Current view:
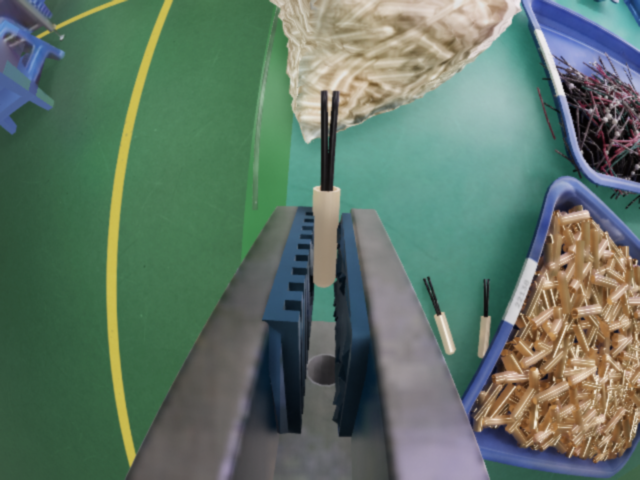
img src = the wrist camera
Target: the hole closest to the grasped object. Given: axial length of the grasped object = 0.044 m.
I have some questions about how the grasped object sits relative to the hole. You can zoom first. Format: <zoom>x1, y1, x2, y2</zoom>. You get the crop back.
<zoom>160, 130, 490, 460</zoom>
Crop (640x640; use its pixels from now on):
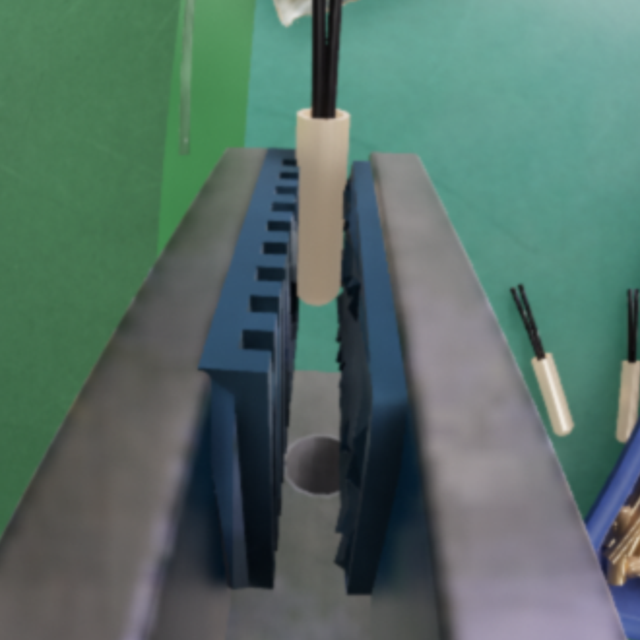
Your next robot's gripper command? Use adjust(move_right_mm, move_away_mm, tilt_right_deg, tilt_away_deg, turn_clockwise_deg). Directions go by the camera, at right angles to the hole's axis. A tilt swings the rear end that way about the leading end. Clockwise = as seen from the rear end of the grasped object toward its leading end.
adjust(2.3, -2.2, 1, -6, 0)
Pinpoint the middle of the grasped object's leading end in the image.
[316, 297]
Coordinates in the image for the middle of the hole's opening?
[321, 464]
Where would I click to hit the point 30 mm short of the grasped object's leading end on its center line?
[325, 50]
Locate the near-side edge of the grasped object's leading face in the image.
[315, 309]
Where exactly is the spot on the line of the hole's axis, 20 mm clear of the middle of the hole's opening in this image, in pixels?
[329, 375]
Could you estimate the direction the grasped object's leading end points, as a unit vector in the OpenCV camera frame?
[-0.03, 0.92, 0.39]
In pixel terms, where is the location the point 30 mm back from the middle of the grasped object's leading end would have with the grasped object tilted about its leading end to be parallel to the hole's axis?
[329, 57]
